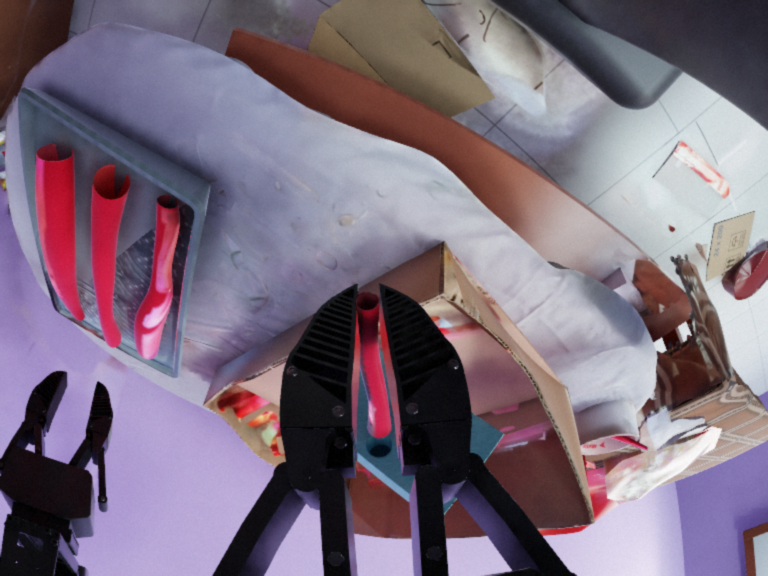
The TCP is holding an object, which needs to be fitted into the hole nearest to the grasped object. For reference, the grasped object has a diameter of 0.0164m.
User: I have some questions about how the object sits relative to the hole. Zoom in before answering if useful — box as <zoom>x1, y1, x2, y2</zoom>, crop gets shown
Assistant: <zoom>330, 380, 430, 480</zoom>
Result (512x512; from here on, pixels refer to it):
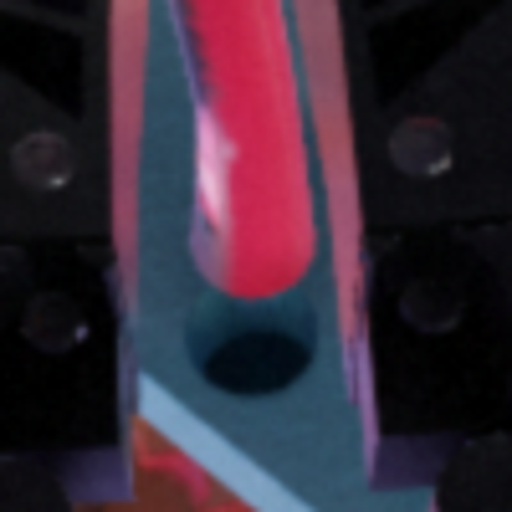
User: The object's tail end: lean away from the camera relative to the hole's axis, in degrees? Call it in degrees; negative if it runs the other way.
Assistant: 0
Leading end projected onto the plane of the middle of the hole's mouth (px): [256, 268]
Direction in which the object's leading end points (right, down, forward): [0.03, 0.67, 0.74]
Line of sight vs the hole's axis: 18°
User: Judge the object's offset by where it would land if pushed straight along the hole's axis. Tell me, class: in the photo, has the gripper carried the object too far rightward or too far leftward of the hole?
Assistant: It has carried it too far rightward.
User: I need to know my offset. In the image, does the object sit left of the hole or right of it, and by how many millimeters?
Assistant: Right of it, 2.0 mm
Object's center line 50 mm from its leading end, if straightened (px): [230, 81]
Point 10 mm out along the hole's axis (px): [248, 310]
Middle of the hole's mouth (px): [251, 333]
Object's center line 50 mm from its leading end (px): [234, 84]
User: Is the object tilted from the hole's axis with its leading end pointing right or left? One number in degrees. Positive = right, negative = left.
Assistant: 0
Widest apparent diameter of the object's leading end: 123 px
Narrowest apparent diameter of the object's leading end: 111 px
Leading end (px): [252, 241]
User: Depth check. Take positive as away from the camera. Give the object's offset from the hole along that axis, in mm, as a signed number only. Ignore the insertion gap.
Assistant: +9.4
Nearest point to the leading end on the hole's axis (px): [247, 308]
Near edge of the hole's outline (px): [261, 396]
